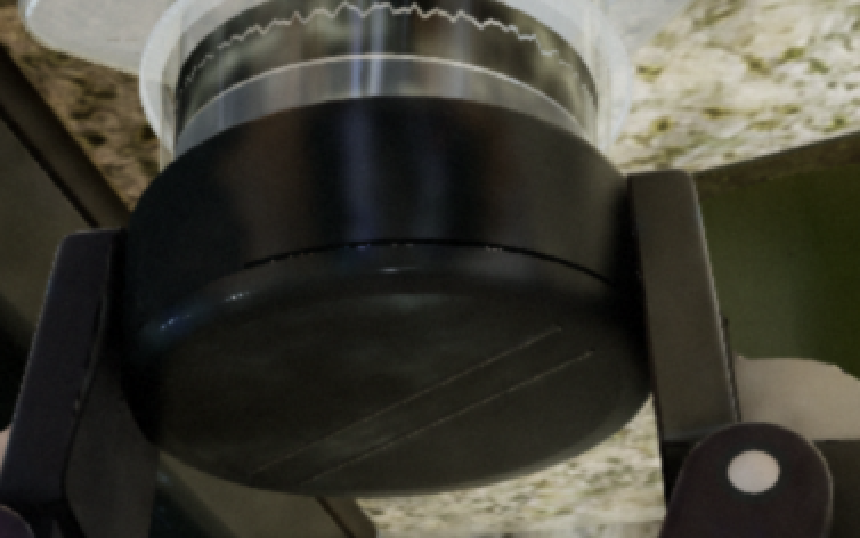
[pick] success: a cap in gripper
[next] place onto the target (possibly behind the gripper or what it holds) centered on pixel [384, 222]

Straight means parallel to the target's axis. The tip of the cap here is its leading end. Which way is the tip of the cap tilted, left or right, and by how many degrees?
Left, 3 degrees
